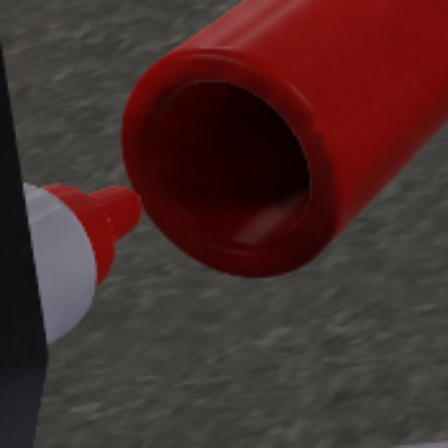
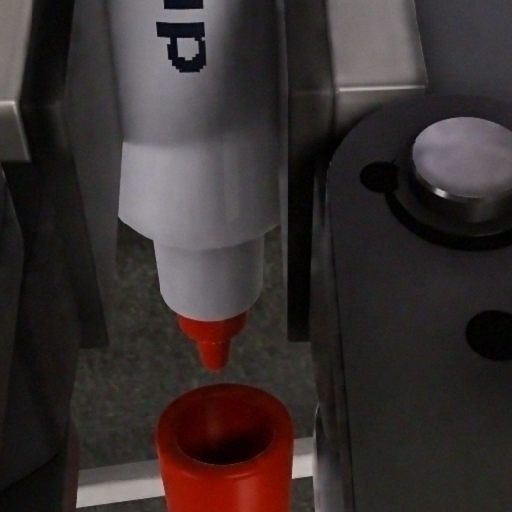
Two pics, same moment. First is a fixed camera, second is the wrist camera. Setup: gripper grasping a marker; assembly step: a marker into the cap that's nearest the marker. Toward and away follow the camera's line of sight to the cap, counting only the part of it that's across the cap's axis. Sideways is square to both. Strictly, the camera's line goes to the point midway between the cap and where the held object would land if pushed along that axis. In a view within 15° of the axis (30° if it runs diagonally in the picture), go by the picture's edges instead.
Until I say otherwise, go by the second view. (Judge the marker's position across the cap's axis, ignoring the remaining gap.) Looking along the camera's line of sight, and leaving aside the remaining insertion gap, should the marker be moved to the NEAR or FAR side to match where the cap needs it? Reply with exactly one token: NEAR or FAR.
FAR
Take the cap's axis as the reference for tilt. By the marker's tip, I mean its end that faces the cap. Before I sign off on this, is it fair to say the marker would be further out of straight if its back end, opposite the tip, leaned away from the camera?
No
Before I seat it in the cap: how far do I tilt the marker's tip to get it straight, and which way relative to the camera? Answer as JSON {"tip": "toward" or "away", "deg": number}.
{"tip": "toward", "deg": 7}
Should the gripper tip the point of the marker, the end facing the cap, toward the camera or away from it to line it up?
Toward the camera
